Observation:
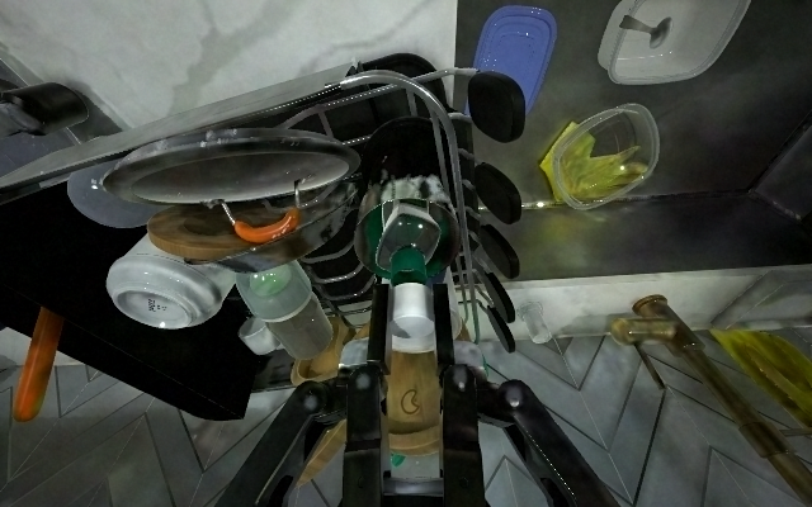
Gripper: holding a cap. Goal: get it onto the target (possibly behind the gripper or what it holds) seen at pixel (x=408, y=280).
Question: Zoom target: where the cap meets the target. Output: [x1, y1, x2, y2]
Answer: [340, 230, 470, 360]
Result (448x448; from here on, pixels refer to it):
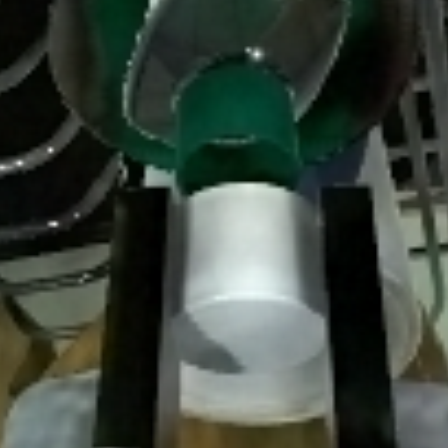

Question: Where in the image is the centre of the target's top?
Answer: (238, 176)

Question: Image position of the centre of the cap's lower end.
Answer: (243, 228)

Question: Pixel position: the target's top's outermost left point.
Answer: (174, 179)

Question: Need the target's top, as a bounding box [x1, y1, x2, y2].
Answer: [174, 132, 301, 217]

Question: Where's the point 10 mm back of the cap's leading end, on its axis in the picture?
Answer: (245, 287)

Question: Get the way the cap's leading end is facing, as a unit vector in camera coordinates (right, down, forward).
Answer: [-0.01, -0.74, 0.67]

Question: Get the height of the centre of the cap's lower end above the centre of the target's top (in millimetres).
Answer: 13.1

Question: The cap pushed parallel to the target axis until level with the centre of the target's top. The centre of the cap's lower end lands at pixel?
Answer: (240, 164)

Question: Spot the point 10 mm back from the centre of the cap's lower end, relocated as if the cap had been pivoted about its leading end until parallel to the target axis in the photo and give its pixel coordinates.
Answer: (246, 283)
